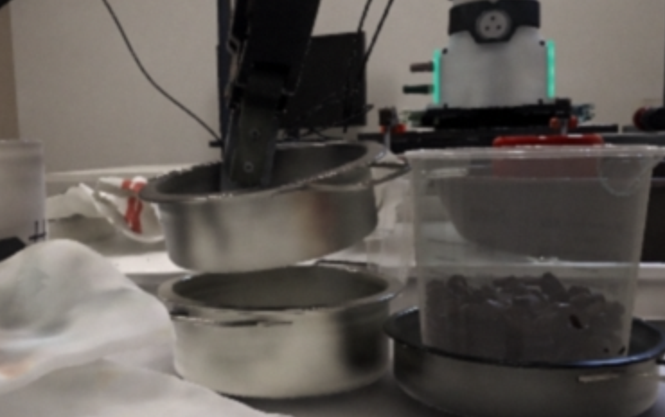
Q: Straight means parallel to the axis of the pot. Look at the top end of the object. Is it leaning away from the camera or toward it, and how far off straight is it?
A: Toward the camera, 7.0 degrees
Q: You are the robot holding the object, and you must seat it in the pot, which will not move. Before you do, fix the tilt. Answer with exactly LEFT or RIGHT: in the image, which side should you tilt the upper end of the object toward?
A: RIGHT
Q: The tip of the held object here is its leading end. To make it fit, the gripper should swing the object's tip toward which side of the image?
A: Left
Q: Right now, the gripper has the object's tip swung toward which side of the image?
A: Right
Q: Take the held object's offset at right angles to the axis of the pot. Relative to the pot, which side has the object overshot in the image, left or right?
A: Left
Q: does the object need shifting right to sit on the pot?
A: yes
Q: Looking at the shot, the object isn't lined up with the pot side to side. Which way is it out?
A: Left
